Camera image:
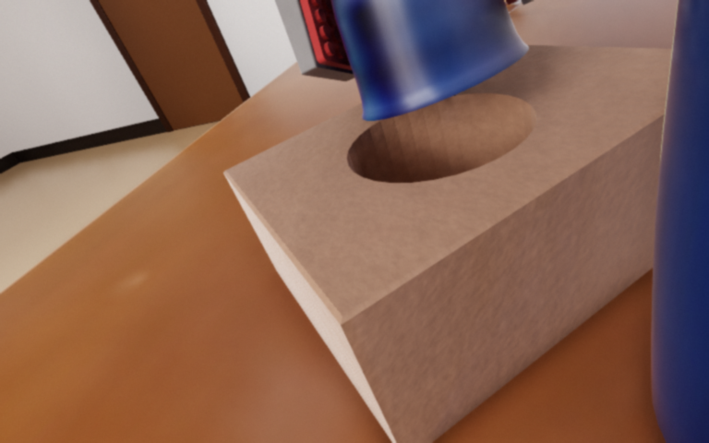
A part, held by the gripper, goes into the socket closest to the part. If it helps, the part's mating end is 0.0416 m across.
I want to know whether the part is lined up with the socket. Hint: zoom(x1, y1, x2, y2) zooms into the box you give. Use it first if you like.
zoom(260, 0, 690, 430)
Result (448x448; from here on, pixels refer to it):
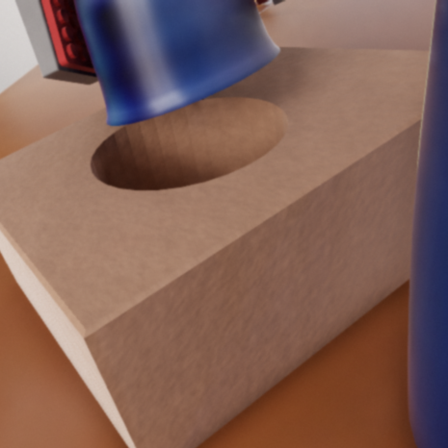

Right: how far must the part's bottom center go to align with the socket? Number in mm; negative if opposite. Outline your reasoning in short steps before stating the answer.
Bottom at (187, 85), socket at (182, 137)
Gap along the axis ≈ 9.8 mm
Pushed straight in, it lands at (194, 124)
Its miss has a component of 14.4 px right
Scale that way ≈ 4.25 px/mm
Offset = 14.4 / 4.25 = 3.4 mm
Answer: -3.4

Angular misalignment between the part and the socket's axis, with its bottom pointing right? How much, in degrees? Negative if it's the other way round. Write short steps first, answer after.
Bottom at (187, 85)
10 mm back along its center line: (172, 43)
If it were straight, that would be at (178, 42)
The difference has a component of 6.4 px left
At about 4.6 px/mm, that's 6.4 / 4.6 = 1.4 mm
Its tail end leans asin(1.4 / 10) = 8° that way, so its bottom points right
Answer: 8

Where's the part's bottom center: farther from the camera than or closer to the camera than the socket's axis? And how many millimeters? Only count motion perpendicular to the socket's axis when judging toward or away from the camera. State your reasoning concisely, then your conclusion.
Bottom at (187, 85), socket at (182, 137)
Gap along the axis ≈ 9.8 mm
Pushed straight in, it lands at (194, 124)
Its miss has a component of 10.6 px farther from the camera
Scale that way ≈ 1.62 px/mm
Offset = 10.6 / 1.62 = 6.5 mm
Answer: Farther, 6.5 mm

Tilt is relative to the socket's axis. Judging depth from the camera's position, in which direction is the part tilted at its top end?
Away from the camera's position
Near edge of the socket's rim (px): (190, 185)
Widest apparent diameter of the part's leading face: 188 px
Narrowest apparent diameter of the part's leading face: 31 px
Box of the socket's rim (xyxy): [90, 97, 287, 190]
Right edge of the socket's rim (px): (285, 112)
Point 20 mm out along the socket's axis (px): (164, 52)
